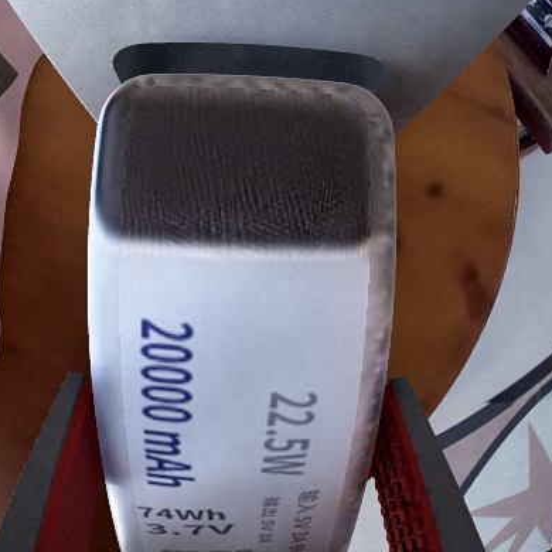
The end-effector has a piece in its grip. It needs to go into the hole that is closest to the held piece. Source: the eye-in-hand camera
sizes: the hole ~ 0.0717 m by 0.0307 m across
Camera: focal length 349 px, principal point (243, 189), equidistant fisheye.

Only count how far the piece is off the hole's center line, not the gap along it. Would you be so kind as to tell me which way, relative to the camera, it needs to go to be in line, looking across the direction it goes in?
Away from the camera

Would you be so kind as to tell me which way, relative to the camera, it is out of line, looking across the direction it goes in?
Toward the camera

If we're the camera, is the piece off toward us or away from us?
toward us

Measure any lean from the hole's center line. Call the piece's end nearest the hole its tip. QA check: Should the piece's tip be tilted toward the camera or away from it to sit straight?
The tip should be tilted 7.7° away from the camera.

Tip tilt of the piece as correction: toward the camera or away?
As correction, the tip should be tilted 7.7° away from the camera.
